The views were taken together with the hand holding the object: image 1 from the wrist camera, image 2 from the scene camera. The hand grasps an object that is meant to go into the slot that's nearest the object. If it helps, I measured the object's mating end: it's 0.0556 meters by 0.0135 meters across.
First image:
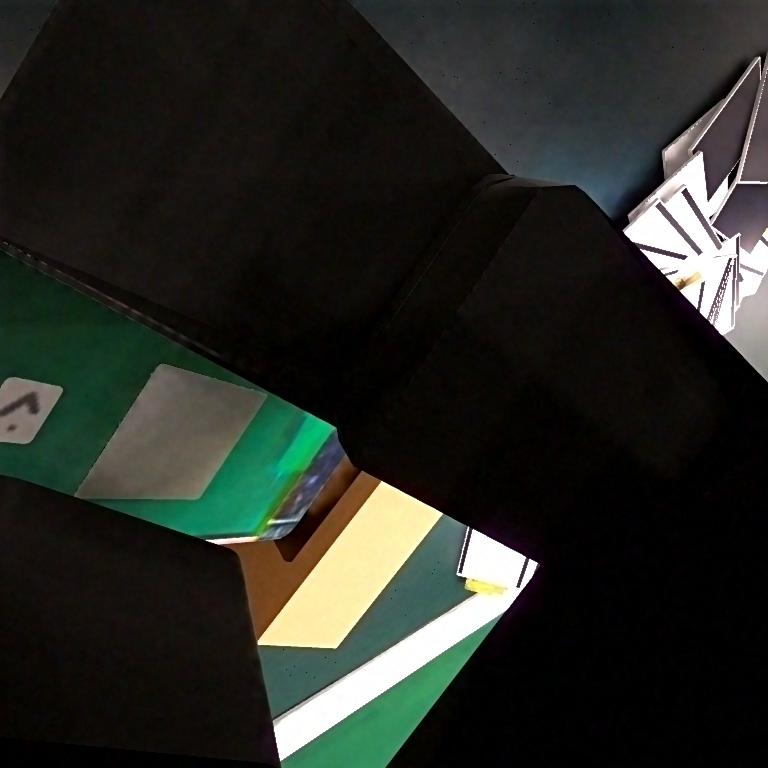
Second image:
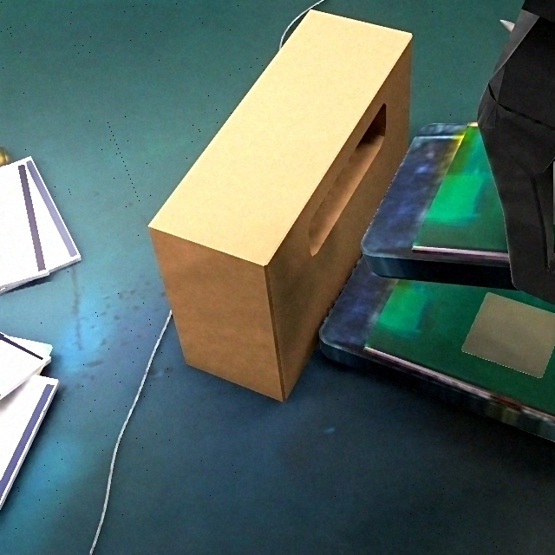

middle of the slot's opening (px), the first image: (329, 479)
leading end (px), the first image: (328, 451)
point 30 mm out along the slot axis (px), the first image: (262, 453)
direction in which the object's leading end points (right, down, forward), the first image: [0.43, 0.21, 0.88]
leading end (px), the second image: (394, 197)
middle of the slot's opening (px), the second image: (349, 178)
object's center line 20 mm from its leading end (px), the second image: (457, 200)
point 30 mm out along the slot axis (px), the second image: (437, 204)
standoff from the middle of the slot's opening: 20.7 mm
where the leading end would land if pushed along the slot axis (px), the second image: (331, 178)
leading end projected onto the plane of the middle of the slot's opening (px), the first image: (372, 470)
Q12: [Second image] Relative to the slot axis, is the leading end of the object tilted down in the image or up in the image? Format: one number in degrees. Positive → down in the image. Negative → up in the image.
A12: 13
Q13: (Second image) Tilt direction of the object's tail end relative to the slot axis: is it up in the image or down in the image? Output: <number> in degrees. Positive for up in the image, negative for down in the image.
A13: 13
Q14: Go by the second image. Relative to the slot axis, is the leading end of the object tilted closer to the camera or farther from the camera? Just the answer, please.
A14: farther
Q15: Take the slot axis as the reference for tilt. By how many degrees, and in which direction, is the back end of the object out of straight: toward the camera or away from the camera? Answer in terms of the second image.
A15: 13°, toward the camera
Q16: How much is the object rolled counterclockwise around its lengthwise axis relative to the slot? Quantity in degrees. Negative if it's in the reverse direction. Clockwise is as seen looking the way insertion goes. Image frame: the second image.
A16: 2
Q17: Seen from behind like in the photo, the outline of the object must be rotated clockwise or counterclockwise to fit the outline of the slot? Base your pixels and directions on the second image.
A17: clockwise
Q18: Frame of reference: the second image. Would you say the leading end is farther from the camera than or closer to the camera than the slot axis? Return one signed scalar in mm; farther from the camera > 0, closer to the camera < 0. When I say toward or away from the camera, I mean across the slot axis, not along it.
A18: -18.4
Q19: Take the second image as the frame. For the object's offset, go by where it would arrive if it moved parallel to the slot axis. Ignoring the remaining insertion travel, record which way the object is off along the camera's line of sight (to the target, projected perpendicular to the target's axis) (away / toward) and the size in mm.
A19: Toward, 18.4 mm
